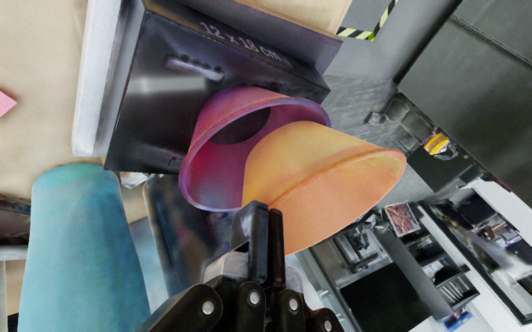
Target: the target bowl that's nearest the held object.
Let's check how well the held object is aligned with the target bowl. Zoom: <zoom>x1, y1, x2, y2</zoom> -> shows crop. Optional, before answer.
<zoom>120, 0, 430, 310</zoom>
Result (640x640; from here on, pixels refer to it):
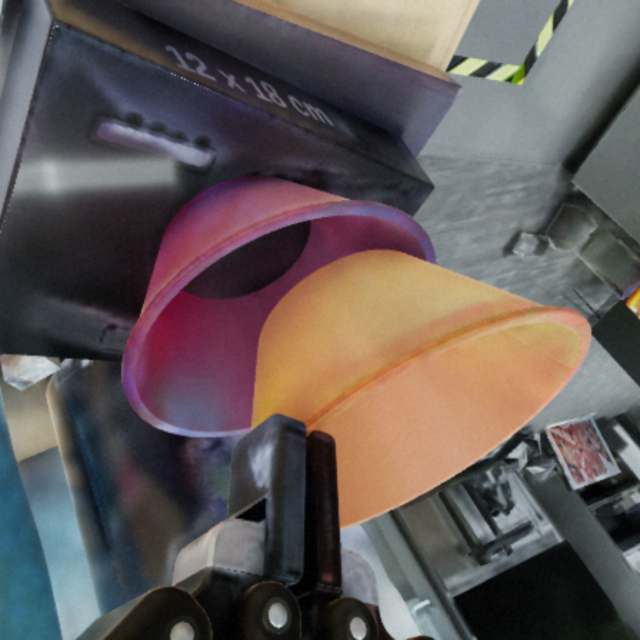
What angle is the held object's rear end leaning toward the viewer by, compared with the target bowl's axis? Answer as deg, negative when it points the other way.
-1
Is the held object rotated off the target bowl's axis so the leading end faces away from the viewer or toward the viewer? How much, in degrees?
1 deg toward
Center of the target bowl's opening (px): x=291, y=340
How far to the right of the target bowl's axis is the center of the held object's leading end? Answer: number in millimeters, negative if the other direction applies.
19.7
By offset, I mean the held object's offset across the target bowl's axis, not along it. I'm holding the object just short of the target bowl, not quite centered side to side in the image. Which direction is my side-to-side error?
Rightward.
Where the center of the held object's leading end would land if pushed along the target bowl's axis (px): x=337, y=311
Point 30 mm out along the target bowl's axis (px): x=327, y=406
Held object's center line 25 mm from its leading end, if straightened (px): x=372, y=366
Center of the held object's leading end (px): x=338, y=313
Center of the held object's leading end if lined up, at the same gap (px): x=292, y=342
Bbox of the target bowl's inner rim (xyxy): [136, 215, 425, 430]
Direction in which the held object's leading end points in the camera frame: [-0.42, -0.75, 0.51]
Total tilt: 1 deg
